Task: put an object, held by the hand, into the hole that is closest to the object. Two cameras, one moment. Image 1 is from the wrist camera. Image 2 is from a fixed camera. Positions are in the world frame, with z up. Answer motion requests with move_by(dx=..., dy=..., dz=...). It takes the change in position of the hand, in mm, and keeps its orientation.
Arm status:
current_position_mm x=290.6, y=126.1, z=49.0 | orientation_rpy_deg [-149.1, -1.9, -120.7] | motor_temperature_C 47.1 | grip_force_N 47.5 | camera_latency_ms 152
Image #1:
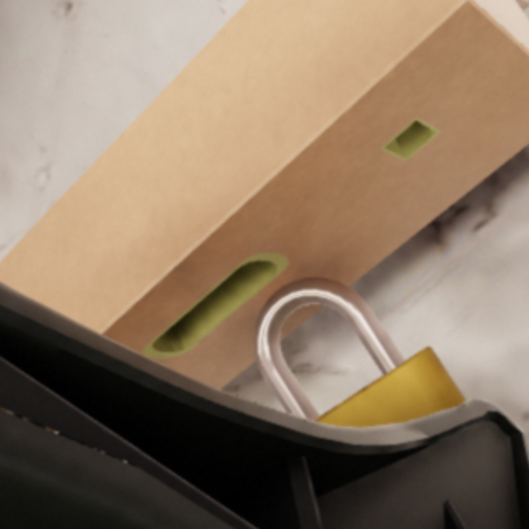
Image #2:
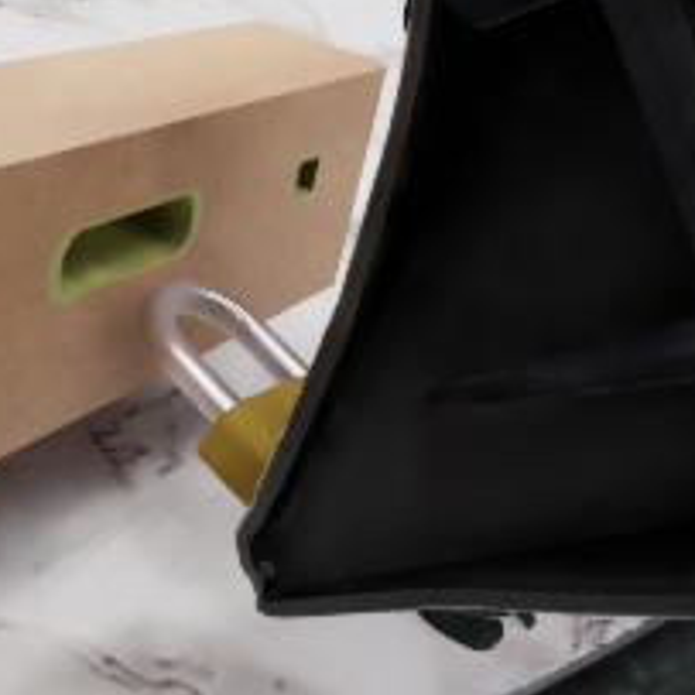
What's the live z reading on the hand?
49.0
